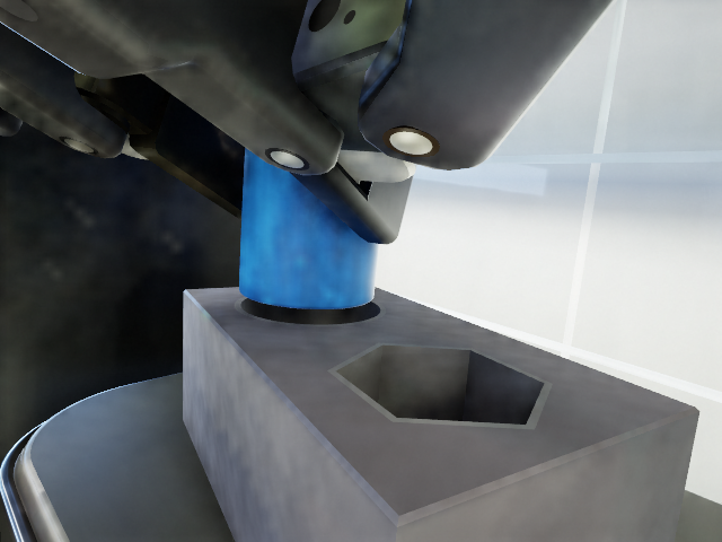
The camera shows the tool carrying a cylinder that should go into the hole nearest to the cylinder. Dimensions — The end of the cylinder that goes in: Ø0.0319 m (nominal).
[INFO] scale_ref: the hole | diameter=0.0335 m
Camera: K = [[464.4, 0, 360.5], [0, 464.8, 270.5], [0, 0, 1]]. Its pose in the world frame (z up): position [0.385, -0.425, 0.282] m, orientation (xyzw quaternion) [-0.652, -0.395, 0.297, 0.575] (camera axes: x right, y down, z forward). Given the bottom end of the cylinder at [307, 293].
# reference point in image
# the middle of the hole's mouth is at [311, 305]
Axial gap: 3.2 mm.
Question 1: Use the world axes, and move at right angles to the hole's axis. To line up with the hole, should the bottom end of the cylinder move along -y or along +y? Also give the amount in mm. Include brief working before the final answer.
Move right ≈ 1.2 mm, along [0.43, 0.90, 0.00]
Move to the far side ≈ 1.7 mm, along [-0.90, 0.43, 0.00]
y: 1.2 × 0.9 + 1.7 × 0.43 = 1.8 mm
Answer: +y, 1.8 mm
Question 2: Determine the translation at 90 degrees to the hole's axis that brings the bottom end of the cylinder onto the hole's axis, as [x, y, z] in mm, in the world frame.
[-1.0, 1.8, 0.0]
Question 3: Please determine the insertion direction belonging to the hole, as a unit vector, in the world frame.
[0.00, 0.00, -1.00]
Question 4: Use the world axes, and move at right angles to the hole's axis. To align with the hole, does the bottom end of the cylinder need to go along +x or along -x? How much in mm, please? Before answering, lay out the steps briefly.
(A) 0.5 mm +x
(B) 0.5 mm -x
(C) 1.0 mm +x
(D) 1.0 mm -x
Move right ≈ 1.2 mm, along [0.43, 0.90, 0.00]
Move to the far side ≈ 1.7 mm, along [-0.90, 0.43, 0.00]
x: 1.2 × 0.43 + 1.7 × -0.9 = -1.0 mm
Answer: D
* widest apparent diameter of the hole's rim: 140 px
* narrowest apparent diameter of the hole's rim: 33 px
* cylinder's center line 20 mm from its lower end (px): [312, 209]
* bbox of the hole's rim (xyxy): [240, 290, 380, 324]
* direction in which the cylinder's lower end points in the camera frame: [-0.08, 0.98, 0.16]
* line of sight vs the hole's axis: 76°
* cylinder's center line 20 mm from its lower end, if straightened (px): [311, 209]
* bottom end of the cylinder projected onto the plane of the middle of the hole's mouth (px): [306, 306]
